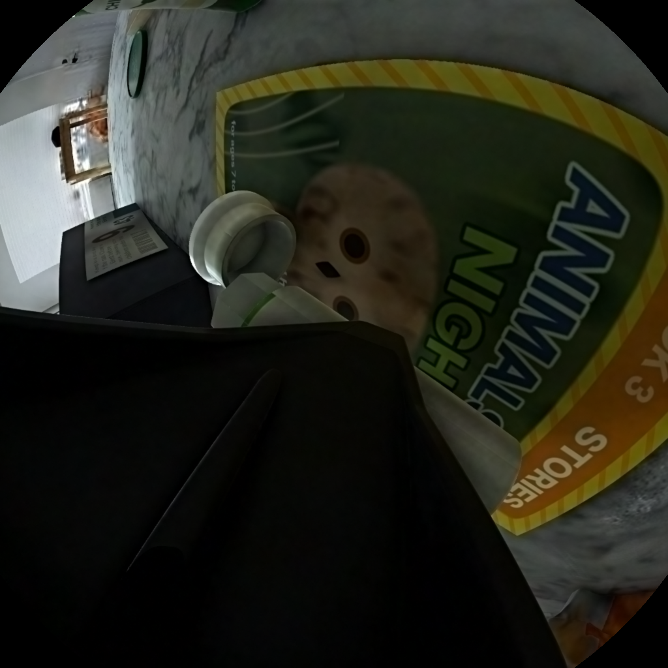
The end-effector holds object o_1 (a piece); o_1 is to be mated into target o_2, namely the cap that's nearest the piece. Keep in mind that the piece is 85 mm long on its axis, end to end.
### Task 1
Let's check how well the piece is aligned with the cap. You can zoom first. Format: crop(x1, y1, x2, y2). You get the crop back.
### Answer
crop(110, 160, 380, 430)
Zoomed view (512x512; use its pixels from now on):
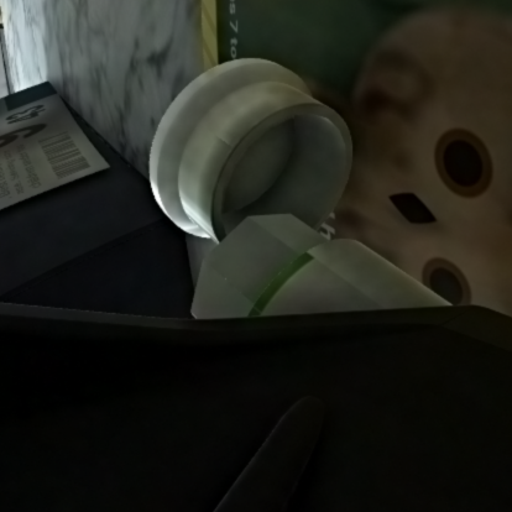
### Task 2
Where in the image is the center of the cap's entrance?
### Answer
[287, 186]
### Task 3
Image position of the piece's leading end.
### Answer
[250, 276]
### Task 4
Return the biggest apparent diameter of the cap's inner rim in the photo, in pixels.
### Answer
156 px
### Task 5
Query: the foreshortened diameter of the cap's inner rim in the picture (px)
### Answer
103 px
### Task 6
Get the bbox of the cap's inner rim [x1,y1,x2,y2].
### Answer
[222, 114, 345, 253]
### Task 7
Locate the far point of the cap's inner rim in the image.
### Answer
[320, 220]
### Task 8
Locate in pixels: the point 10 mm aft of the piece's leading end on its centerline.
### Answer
[290, 308]
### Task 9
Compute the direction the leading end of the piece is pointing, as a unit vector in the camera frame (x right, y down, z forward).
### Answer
[-0.77, -0.55, 0.33]
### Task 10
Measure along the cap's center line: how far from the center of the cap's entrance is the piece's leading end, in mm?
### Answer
3.6 mm
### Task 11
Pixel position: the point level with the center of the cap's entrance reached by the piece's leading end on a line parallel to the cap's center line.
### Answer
[238, 264]
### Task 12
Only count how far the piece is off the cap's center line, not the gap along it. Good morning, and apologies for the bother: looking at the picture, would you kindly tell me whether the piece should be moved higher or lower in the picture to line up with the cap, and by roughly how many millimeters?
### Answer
Higher, by 15.0 mm
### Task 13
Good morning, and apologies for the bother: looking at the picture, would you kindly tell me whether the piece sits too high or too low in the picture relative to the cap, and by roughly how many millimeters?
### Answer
Too low, by 15.0 mm
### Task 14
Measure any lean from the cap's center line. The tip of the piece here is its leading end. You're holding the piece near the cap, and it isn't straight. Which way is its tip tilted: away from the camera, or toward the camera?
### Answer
toward
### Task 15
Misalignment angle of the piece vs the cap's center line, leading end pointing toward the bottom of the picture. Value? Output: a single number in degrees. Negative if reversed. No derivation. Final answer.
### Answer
2.5
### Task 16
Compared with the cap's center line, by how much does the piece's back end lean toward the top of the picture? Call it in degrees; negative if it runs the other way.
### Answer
2.5
